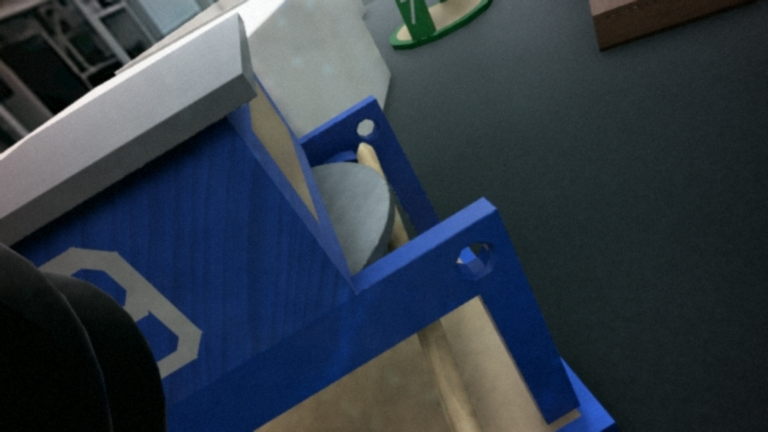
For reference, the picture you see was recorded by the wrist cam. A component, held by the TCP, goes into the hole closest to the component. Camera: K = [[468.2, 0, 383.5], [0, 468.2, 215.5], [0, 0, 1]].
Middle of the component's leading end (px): [362, 145]
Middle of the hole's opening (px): [367, 129]
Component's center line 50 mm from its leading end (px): [390, 222]
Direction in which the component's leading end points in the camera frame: [-0.25, -0.69, 0.68]
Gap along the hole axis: 16 mm
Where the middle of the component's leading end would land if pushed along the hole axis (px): [355, 134]
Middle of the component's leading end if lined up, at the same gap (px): [376, 140]
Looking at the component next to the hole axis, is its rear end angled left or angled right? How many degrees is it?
Left, 1.1°
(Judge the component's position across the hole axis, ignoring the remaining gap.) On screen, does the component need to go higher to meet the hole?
Yes
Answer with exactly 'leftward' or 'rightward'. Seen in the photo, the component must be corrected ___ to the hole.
rightward
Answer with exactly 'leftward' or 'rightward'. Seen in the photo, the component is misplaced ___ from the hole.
leftward
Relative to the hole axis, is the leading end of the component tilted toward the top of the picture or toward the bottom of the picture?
Up
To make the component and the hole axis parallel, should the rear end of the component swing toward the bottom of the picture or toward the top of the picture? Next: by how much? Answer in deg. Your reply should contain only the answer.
Up, 16.9°
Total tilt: 17.0°
